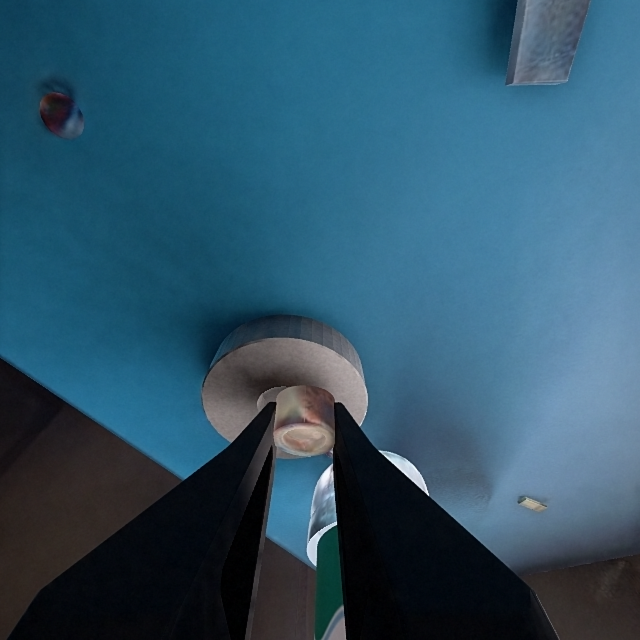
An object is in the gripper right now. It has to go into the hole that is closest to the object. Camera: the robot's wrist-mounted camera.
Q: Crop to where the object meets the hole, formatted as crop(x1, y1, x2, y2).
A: crop(230, 300, 410, 480)
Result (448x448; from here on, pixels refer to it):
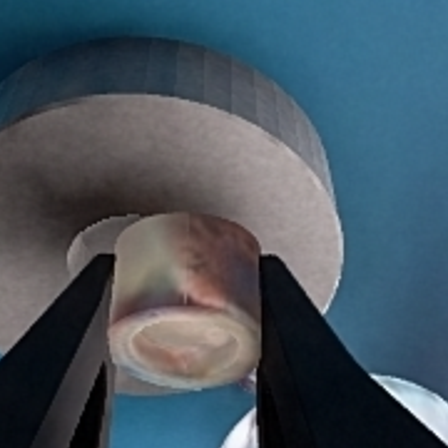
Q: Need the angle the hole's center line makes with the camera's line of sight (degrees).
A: 47
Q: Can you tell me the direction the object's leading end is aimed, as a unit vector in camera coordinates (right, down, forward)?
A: [0.01, -0.69, 0.73]
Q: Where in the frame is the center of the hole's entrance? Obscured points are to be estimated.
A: (137, 267)
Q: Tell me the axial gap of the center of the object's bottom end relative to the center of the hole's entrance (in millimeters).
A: 5.6
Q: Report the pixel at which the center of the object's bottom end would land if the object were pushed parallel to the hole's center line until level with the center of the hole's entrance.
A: (189, 227)
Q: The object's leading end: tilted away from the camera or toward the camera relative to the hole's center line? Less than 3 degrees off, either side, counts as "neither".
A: toward
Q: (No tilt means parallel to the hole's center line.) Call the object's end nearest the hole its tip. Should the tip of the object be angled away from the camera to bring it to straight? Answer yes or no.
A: yes
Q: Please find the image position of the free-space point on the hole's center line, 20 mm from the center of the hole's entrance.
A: (124, 375)
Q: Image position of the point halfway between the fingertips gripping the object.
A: (188, 286)
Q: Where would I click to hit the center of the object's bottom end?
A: (188, 253)
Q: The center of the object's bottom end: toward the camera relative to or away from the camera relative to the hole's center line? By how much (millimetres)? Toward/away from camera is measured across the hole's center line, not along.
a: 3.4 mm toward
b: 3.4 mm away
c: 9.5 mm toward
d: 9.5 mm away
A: c
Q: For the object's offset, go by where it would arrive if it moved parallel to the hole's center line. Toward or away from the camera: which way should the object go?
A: Away from the camera
